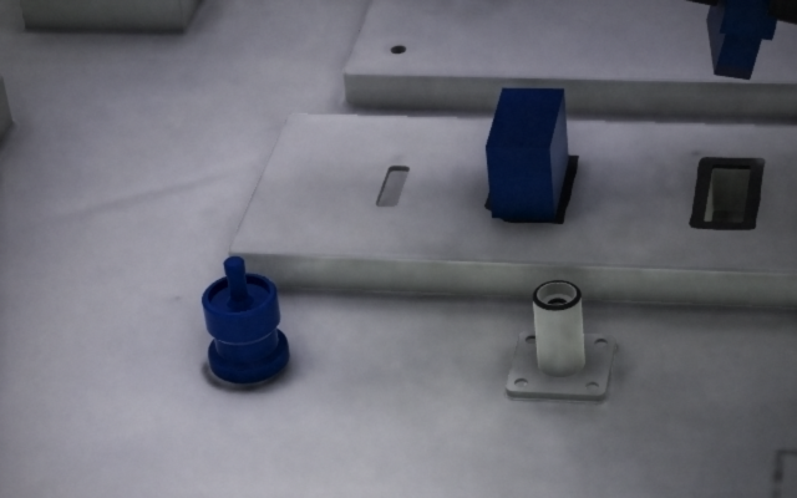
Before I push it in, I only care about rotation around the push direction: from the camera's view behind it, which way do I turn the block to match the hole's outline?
Clockwise
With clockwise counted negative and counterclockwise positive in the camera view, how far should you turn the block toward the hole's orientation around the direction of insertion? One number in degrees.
-10°
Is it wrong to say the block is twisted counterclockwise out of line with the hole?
No
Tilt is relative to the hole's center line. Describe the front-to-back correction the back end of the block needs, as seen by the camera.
Leaning away from the camera
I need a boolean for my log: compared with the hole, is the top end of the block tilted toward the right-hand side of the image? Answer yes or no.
yes
